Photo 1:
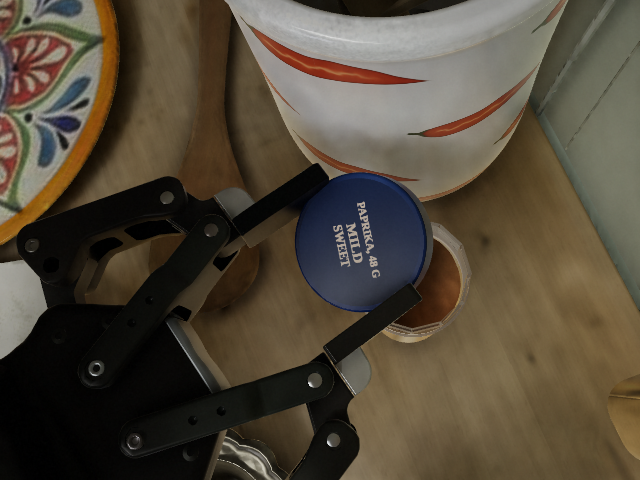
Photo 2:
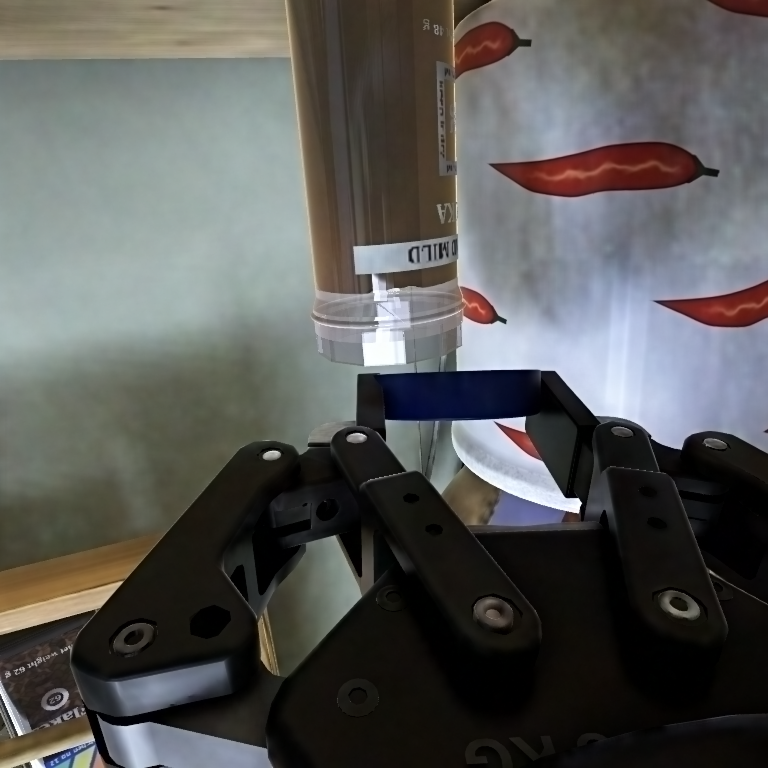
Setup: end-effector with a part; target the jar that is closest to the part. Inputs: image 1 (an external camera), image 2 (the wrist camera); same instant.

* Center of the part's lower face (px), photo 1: [367, 241]
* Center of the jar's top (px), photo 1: [411, 273]
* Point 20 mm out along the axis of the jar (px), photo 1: [412, 262]
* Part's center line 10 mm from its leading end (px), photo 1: [359, 242]
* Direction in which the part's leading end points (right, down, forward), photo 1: [0.36, -0.02, 0.93]
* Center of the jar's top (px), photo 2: [390, 344]
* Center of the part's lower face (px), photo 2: [454, 372]
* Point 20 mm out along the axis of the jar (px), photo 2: [395, 404]
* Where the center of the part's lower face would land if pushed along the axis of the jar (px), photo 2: [453, 344]
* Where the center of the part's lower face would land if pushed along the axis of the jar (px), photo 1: [368, 246]
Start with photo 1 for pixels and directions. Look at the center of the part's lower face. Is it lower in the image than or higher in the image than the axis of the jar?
Higher
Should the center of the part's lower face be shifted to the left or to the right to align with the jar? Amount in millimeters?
16.4 mm right
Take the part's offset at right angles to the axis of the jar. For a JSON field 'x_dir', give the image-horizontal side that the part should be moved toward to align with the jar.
right
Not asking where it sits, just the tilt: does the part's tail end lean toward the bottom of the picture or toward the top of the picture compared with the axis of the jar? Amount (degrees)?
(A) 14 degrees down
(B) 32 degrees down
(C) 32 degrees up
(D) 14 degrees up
A
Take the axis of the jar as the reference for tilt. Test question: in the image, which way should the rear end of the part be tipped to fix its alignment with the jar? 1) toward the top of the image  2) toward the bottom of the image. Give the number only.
1
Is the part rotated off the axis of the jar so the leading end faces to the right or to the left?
Right
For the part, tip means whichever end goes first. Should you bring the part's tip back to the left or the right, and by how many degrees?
The left, 13°
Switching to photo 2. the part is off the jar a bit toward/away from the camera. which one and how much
toward, 5.0 mm
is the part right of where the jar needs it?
yes
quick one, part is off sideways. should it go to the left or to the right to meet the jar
to the left
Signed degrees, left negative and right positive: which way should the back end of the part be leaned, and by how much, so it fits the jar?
+2°
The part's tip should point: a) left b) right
a
